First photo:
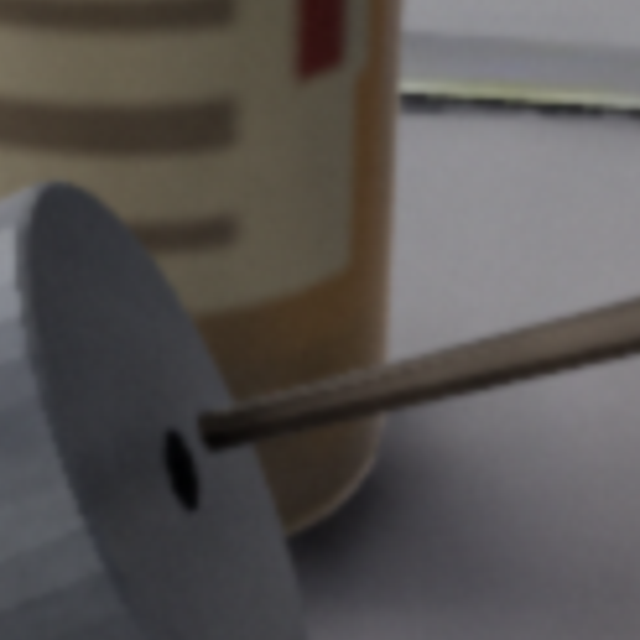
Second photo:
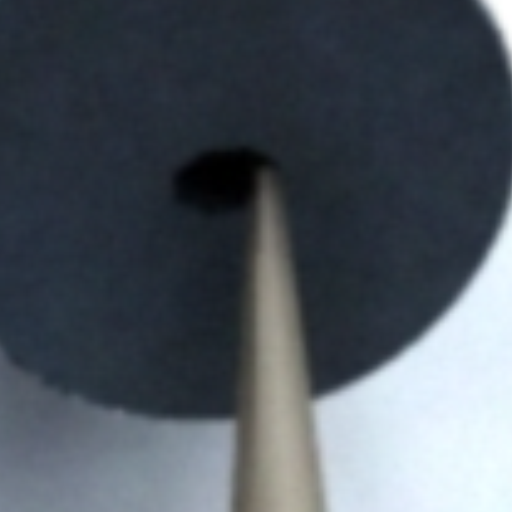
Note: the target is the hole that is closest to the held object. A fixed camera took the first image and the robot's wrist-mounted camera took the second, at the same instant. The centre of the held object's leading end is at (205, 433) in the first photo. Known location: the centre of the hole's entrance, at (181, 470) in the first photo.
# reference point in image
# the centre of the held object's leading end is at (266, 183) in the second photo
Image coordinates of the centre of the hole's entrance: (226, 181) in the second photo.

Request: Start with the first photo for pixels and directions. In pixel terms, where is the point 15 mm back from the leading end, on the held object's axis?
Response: (406, 382)
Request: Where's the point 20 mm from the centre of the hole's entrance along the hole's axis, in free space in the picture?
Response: (445, 361)
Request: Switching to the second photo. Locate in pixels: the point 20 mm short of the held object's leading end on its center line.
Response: (273, 361)
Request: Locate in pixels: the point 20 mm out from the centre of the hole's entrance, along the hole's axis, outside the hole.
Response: (272, 332)
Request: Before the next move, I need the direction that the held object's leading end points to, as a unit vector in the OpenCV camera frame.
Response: [-0.01, -0.68, 0.73]
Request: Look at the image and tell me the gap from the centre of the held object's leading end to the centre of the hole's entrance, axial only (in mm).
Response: 2.1
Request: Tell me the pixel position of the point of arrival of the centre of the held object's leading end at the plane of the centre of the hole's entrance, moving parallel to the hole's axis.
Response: (261, 169)
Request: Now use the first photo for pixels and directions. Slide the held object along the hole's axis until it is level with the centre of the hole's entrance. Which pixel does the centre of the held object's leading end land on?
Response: (179, 444)
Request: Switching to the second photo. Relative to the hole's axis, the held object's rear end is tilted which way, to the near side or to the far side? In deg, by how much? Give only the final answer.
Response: 3° to the far side
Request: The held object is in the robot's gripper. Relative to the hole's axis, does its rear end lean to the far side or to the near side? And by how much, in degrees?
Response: 3° to the far side
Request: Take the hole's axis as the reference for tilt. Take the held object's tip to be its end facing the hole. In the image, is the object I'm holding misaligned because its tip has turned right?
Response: Yes
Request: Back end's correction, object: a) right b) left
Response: a
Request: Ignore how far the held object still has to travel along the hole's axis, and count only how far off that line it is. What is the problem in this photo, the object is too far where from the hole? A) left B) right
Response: B
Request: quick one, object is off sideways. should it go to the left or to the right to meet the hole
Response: to the left
